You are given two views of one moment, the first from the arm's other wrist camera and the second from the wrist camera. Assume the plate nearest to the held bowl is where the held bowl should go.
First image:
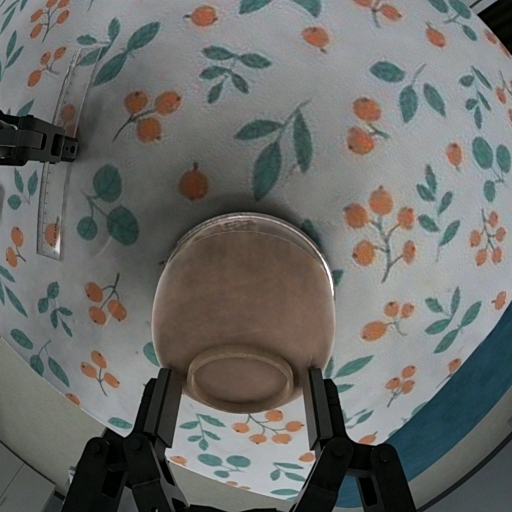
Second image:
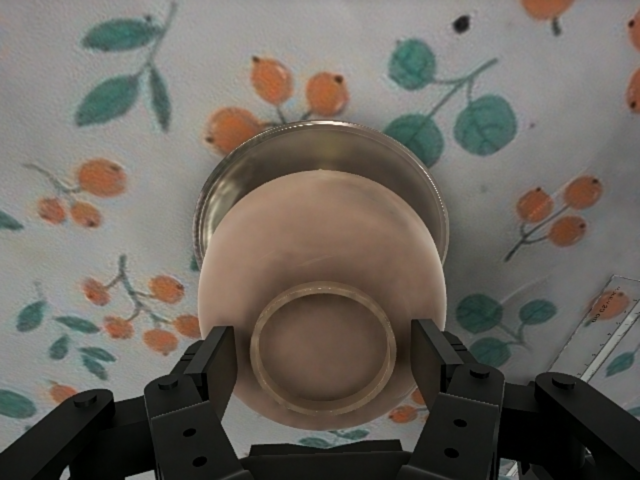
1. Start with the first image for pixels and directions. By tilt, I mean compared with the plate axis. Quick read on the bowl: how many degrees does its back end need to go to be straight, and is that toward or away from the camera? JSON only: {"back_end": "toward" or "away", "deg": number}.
{"back_end": "toward", "deg": 13}

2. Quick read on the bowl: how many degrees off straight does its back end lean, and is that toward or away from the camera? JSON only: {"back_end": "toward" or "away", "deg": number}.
{"back_end": "away", "deg": 13}

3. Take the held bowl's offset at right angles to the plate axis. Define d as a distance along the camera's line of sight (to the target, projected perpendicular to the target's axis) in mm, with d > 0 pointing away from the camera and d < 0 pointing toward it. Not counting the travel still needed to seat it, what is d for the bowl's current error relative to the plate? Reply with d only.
-6
